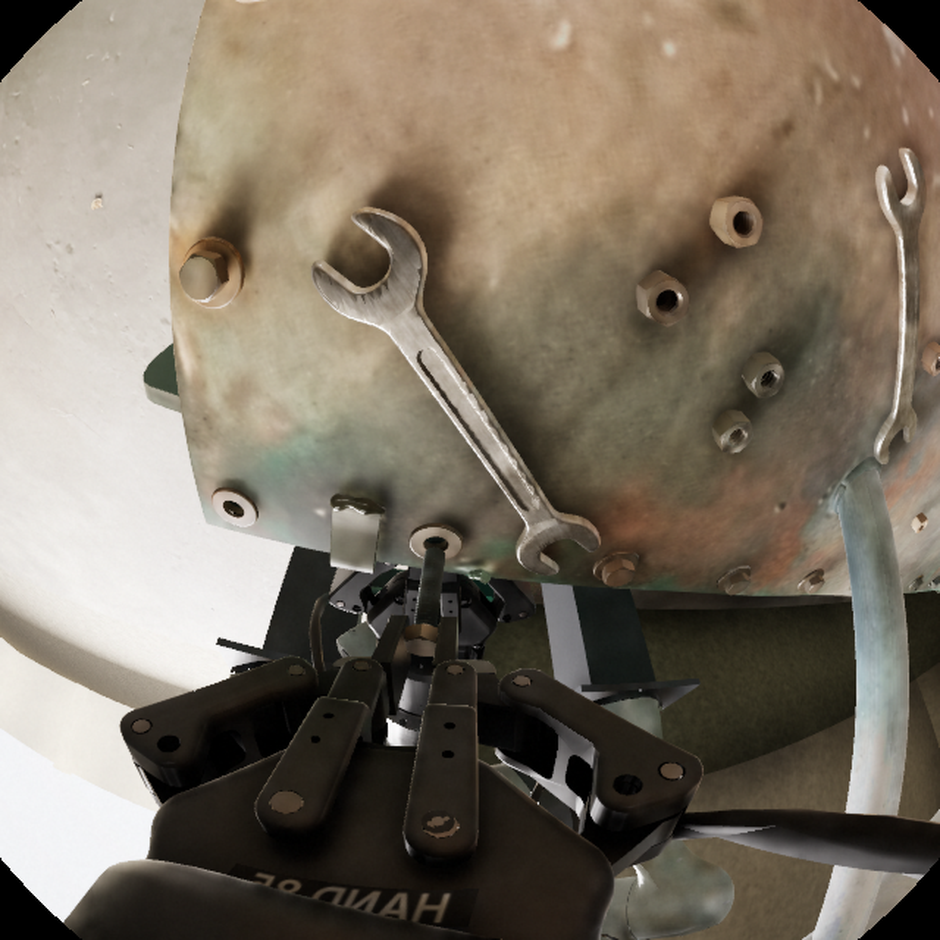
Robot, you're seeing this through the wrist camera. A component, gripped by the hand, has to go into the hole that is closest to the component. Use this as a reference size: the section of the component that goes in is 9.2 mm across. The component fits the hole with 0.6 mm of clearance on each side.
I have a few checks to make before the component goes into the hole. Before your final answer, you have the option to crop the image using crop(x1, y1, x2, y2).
crop(360, 520, 510, 670)
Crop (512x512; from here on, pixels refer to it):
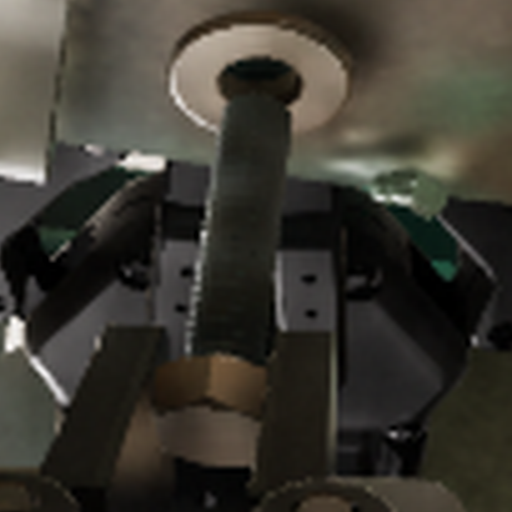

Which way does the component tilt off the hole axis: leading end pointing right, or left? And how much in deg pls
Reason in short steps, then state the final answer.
Leading end at (258, 112)
30 mm back along its center line: (231, 312)
If it were straight, that would be at (247, 313)
The difference has a component of 16.1 px left
At about 8.85 px/mm, that's 16.1 / 8.85 = 1.8 mm
Its rear end leans asin(1.8 / 30) = 3° that way, so its leading end points right
=> right, 3 degrees

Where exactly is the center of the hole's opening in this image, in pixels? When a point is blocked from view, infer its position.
(260, 84)

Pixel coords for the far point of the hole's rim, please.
(258, 112)

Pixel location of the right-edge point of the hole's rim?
(304, 87)

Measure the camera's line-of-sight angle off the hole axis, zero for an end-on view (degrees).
49 degrees

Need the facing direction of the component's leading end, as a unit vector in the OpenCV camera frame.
[0.05, -0.62, 0.78]

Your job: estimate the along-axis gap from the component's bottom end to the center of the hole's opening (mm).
3.3 mm

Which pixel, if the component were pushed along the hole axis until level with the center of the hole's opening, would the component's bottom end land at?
(259, 92)

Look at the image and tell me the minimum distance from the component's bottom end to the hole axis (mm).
1.5 mm
